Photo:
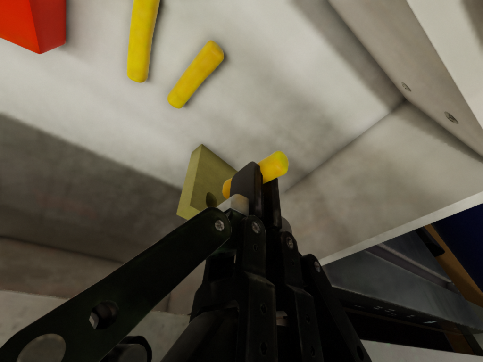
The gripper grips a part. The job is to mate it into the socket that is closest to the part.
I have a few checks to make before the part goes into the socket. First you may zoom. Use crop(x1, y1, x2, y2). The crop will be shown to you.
crop(170, 120, 300, 250)
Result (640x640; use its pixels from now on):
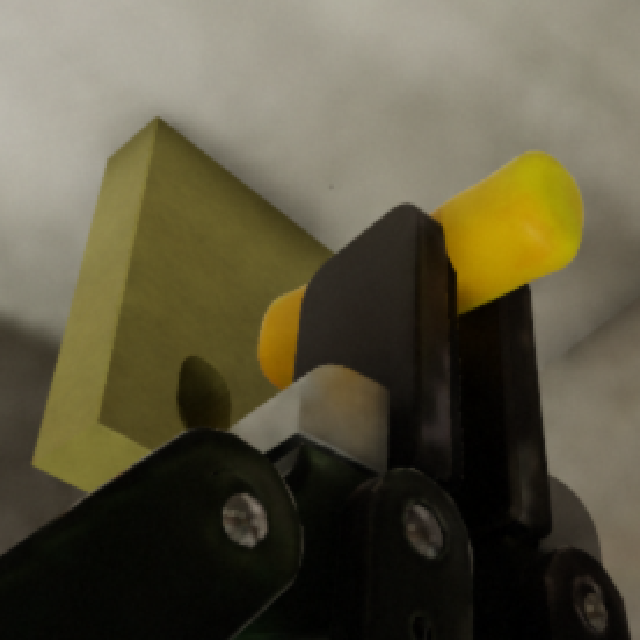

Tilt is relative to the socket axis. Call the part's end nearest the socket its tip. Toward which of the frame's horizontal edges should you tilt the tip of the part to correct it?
Toward the bottom edge

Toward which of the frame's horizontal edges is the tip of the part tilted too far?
Toward the top edge

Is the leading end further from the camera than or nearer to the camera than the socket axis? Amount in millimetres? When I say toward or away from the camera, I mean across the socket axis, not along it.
Nearer, 9.5 mm

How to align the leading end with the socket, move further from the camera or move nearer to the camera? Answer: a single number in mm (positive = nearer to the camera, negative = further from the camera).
-9.5

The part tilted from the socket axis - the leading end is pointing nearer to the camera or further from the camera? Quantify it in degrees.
Further, 13 degrees

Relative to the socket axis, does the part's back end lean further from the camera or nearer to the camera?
Nearer

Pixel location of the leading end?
(276, 351)

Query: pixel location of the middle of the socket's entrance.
(204, 402)

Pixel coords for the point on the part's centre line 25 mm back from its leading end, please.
(392, 290)

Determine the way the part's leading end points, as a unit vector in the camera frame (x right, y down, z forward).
[-0.65, 0.35, 0.67]

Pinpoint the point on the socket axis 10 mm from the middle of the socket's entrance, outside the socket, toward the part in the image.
(245, 376)

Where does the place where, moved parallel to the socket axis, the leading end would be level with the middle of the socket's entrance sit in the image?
(170, 419)
